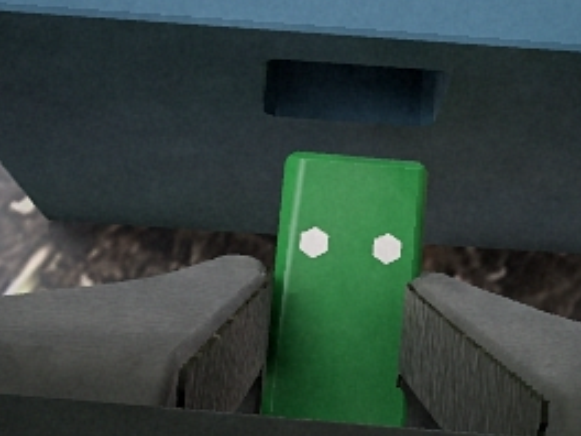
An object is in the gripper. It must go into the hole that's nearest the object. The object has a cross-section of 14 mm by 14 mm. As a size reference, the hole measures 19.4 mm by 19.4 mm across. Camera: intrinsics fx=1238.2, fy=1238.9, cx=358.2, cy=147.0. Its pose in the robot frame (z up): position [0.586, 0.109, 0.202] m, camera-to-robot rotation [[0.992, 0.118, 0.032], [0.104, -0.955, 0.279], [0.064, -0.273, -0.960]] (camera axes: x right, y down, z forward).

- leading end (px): (355, 170)
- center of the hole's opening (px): (352, 95)
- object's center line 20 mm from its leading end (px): (338, 367)
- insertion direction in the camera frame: [0.05, -0.96, 0.28]
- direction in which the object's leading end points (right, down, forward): [0.08, -0.97, 0.25]
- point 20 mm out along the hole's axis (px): (342, 279)
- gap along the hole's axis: 9.2 mm
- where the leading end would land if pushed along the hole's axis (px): (359, 86)

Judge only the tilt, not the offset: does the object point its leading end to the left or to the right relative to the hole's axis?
right

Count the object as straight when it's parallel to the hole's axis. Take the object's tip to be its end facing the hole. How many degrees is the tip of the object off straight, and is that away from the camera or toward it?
2°, toward the camera

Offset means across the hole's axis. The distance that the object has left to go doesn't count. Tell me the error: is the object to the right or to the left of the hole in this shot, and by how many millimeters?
To the right, 0.7 millimeters

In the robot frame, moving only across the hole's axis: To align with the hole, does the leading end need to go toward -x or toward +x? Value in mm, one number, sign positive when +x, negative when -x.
-0.5

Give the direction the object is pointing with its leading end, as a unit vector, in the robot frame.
[-0.03, 1.00, 0.03]

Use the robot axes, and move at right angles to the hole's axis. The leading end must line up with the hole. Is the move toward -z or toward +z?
-z

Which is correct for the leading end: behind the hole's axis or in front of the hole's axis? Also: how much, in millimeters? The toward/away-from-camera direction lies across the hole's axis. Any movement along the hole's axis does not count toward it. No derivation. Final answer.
in front, 3.1 mm

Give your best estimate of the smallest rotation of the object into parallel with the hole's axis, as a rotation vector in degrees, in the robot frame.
[-2, 0, 1]
